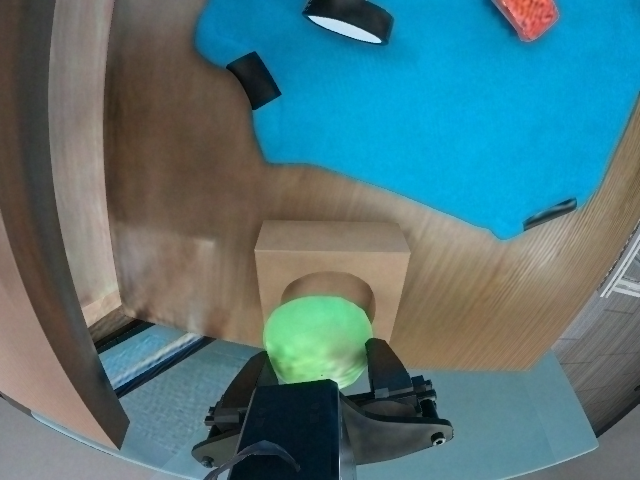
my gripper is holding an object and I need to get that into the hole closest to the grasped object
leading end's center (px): (319, 339)
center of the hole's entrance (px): (328, 310)
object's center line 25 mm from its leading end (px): (320, 372)
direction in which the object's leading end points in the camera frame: [-0.03, -0.43, 0.90]
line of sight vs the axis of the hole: 45°
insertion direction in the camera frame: [0.00, -0.53, 0.85]
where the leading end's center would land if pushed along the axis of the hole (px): (319, 304)

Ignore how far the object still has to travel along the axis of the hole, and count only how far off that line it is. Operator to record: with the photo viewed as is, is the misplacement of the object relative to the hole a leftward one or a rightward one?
Leftward

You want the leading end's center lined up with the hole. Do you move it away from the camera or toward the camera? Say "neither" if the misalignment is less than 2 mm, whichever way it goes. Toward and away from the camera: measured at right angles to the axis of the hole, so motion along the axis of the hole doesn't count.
away

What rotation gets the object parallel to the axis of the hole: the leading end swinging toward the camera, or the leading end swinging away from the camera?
toward

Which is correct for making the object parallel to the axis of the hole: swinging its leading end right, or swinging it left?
right

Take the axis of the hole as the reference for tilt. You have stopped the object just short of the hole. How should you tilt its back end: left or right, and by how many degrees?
Left, 2°
